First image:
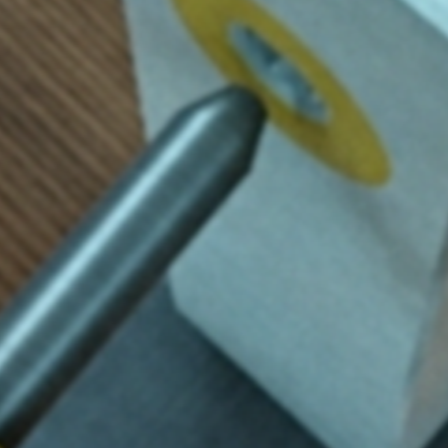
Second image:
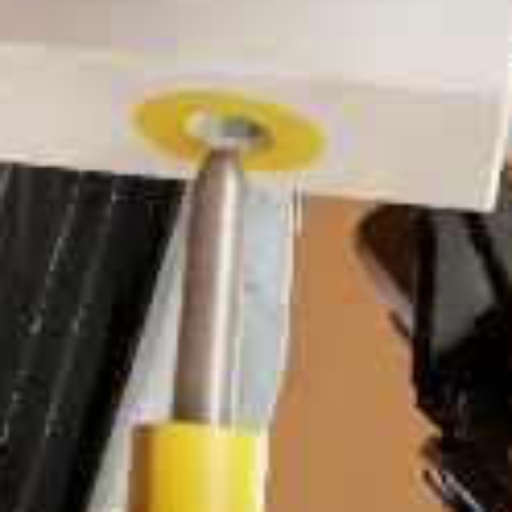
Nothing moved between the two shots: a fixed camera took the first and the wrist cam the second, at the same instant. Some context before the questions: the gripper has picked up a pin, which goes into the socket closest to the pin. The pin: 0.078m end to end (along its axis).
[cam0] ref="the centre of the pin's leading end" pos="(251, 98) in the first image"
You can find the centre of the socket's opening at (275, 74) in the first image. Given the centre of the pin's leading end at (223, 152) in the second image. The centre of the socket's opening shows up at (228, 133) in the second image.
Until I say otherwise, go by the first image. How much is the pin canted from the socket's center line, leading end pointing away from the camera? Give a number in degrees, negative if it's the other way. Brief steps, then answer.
If it were straight, the pin would be seen about 75° from end-on
It's seen about 71° from end-on
Its back end leans 75 - 71 = 4° closer to the camera, so its leading end points farther from the camera
Final answer: 4
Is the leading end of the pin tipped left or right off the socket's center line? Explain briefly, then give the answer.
Leading end at (251, 98)
20 mm back along its center line: (97, 277)
If it were straight, that would be at (85, 271)
The difference has a component of 12.5 px right
At about 12.44 px/mm, that's 12.5 / 12.44 = 1.0 mm
Its back end leans asin(1.0 / 20) = 3° that way, so its leading end points left
Final answer: Left
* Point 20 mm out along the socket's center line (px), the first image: (111, 246)
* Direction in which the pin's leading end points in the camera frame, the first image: [0.62, -0.69, 0.37]
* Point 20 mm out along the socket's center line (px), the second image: (204, 276)
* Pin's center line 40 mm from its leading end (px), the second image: (198, 462)
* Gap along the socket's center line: 2.9 mm
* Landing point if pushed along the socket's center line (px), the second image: (227, 132)
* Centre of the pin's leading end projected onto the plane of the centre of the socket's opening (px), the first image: (274, 74)
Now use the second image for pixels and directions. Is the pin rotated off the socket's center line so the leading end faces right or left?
Left
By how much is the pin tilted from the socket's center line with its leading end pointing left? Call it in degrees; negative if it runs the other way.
4
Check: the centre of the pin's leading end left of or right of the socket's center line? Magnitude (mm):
Left, 0.2 mm
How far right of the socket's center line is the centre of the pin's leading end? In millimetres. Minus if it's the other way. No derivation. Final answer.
-0.2
